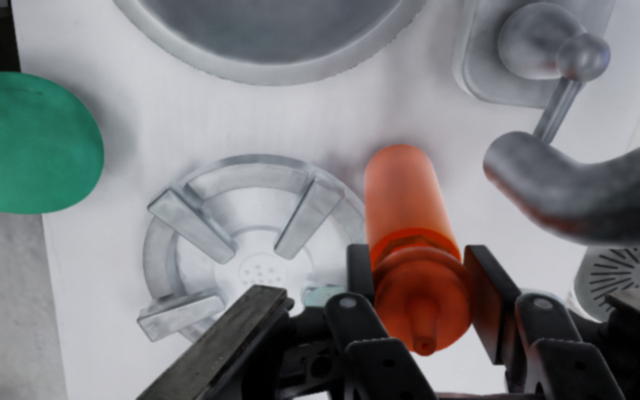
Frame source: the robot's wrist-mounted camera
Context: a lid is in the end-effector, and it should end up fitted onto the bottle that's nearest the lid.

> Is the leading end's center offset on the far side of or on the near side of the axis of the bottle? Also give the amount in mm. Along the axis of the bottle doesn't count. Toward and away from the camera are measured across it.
3.8 mm to the near side
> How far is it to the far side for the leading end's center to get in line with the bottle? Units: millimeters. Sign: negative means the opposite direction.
3.8
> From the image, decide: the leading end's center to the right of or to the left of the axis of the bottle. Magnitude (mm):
0.5 mm left
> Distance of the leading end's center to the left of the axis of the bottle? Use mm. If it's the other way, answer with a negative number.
0.5
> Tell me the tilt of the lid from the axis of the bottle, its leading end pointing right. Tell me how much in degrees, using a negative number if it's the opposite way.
1
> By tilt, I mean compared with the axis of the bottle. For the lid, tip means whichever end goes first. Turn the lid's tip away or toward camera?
toward
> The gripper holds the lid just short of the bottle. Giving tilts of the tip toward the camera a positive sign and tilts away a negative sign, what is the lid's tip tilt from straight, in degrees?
-13°
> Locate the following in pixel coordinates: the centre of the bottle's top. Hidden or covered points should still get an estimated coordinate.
(414, 273)
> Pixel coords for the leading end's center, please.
(419, 296)
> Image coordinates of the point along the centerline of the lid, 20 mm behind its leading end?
(426, 325)
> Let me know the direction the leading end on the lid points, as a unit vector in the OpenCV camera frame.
[0.10, -0.23, 0.97]
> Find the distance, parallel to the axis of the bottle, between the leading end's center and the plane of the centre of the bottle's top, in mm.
18.5 mm
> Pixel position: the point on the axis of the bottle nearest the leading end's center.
(423, 304)
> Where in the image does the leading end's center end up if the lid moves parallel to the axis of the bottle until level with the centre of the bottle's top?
(410, 265)
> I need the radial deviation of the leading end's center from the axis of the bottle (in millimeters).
3.8
